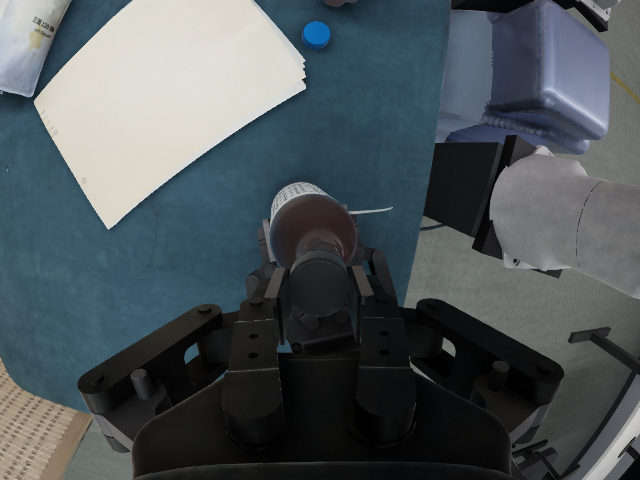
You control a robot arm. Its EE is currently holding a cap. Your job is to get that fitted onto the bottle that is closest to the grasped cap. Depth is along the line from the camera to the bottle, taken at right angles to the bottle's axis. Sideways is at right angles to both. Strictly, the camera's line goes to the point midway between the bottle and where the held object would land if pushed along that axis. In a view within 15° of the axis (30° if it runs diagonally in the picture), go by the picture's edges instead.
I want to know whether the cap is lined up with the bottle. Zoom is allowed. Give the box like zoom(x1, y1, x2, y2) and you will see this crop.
zoom(250, 230, 350, 330)
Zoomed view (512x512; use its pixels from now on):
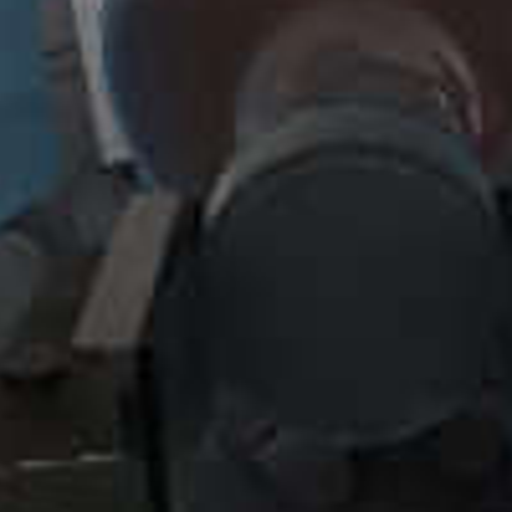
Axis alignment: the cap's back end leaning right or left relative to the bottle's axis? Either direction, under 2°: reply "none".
left
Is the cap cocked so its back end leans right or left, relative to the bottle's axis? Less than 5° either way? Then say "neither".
left
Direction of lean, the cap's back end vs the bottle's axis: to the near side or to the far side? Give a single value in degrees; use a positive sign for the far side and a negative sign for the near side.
-7
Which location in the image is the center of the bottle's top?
(380, 159)
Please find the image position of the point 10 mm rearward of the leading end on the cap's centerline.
(353, 270)
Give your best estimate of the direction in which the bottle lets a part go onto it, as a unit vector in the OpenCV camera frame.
[-0.14, -0.26, 0.95]
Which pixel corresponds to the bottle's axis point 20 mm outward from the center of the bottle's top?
(410, 222)
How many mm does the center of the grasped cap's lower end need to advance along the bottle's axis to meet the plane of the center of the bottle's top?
23 mm
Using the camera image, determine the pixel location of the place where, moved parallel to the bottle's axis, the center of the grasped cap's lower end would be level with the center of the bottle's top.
(325, 163)
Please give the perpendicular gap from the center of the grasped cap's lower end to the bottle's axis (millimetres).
6 mm
